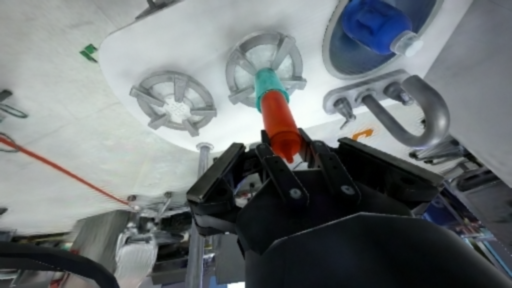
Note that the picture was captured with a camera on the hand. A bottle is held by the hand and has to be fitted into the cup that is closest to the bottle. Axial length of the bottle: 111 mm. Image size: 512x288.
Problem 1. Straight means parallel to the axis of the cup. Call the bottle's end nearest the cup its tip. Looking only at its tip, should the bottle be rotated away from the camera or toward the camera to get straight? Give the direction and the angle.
Toward the camera, 12°
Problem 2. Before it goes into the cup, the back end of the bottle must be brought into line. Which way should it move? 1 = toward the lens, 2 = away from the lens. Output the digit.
2
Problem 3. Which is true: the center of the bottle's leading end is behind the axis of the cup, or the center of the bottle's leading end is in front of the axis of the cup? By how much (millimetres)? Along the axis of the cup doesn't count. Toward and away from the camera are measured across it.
in front, 5.6 mm
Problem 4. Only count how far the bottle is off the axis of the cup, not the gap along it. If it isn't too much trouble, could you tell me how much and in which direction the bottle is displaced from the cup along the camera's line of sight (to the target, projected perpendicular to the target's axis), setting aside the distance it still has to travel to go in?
5.6 mm toward the camera
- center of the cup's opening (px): (272, 103)
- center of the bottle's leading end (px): (272, 102)
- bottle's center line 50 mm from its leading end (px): (278, 121)
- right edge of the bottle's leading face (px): (285, 98)
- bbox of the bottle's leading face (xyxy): [260, 89, 285, 113]
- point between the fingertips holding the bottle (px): (280, 136)
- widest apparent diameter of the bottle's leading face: 26 px
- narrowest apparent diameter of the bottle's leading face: 23 px
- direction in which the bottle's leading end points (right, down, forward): [-0.05, -0.66, 0.75]
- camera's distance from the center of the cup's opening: 23.1 cm
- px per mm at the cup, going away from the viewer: 0.5
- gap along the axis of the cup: 4.0 mm
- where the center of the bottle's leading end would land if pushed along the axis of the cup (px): (272, 100)
